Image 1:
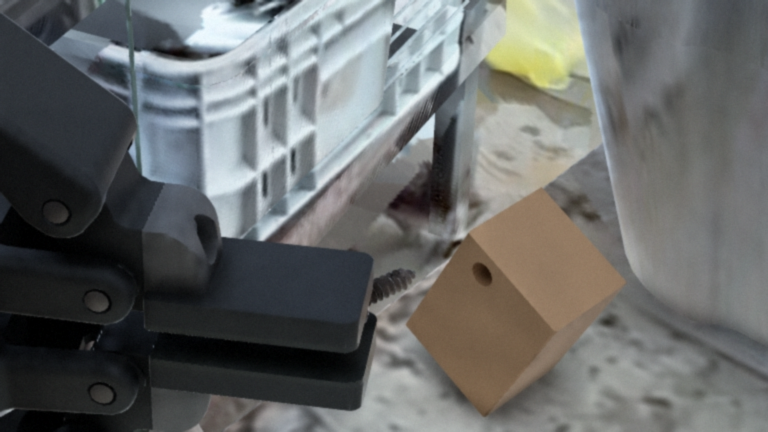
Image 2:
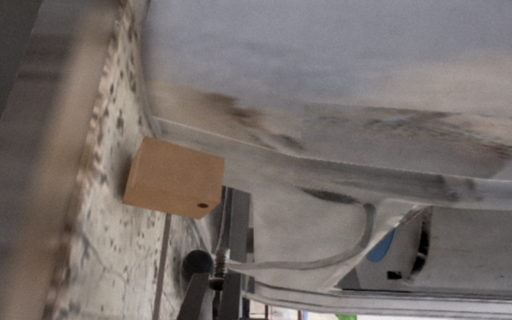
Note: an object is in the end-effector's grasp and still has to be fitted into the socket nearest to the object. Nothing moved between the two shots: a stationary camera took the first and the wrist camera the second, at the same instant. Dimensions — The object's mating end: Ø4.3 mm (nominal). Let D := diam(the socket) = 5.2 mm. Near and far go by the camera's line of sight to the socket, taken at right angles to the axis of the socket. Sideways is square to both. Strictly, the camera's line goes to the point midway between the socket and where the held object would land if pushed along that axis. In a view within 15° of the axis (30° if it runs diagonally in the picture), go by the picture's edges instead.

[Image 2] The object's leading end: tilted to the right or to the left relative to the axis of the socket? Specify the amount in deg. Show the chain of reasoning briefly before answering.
Leading end at (221, 248)
10 mm back along its center line: (219, 271)
If it were straight, that would be at (219, 272)
The difference has a component of 0.1 px to the right
At about 2.49 px/mm, that's 0.1 / 2.49 = 0.0 mm
Its tail end leans asin(0.0 / 10) = 0° that way
=> 0°
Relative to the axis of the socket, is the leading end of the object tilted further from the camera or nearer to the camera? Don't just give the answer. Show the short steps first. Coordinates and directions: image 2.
If it were straight, the object would be seen about 74° from end-on
It's seen about 67° from end-on
Its tail end leans 74 - 67 = 7° nearer to the camera, so its leading end points further from the camera
=> Further
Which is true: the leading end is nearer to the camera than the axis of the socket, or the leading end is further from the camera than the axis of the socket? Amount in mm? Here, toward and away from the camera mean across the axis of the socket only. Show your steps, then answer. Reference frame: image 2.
Image 2: leading end at (221, 248), socket at (202, 205)
Image 1: leading end at (414, 273), socket at (482, 274)
Let g be the gap along the axis, d the offset away from image 2's camera, and s the offset to the right in image 2
s ≈ 9.7 mm
In image 2 it looks 16.7 mm out along the axis: 0.93 g + 0.37 d - 0.01 s = 16.7
In image 1 it looks -6.9 mm across the axis (down is positive): 0.84 d - 0.55 s = -6.9
Solving: g = 18.8 mm, d = -1.9 mm
=> Nearer, 1.9 mm
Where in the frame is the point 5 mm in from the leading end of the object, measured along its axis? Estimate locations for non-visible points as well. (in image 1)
(392, 283)
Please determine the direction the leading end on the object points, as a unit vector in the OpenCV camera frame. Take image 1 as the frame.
[0.79, -0.33, 0.51]
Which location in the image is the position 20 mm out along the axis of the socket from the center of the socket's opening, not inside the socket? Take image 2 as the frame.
(197, 250)
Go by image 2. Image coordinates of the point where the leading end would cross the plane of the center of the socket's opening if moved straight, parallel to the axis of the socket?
(225, 206)
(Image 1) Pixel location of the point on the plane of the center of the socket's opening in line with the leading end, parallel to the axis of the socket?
(481, 232)
